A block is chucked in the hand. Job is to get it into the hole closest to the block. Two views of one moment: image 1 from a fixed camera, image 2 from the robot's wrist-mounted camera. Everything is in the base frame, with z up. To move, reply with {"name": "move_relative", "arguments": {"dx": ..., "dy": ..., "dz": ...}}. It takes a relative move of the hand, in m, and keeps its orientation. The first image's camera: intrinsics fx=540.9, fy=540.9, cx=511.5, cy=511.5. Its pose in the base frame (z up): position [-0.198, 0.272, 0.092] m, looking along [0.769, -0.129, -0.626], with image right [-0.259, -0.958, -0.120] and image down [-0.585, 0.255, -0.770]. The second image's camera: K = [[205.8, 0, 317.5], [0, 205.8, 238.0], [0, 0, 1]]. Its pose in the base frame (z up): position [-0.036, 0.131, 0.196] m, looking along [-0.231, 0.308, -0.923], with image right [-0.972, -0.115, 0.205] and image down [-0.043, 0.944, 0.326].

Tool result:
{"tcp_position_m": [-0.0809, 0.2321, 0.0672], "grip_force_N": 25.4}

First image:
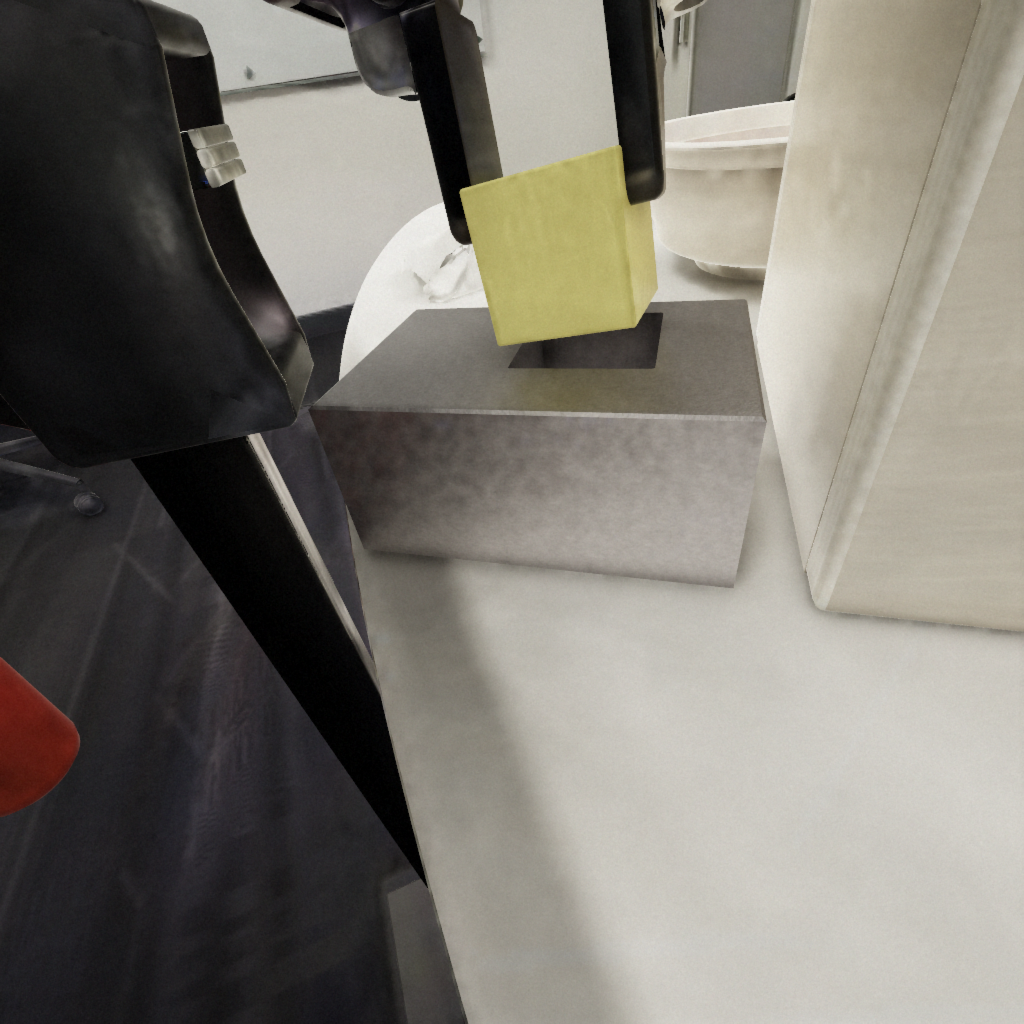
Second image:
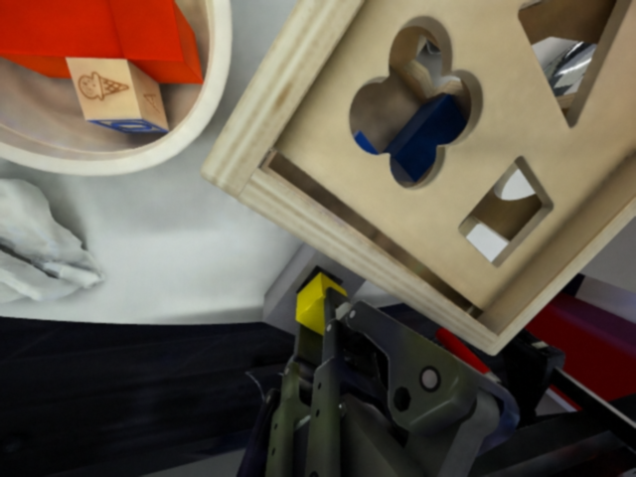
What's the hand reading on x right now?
-0.0809 m
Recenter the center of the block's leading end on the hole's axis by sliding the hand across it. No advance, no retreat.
{"name": "move_relative", "arguments": {"dx": 0.0006, "dy": -0.0021, "dz": 0.0000}}
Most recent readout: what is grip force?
25.4 N
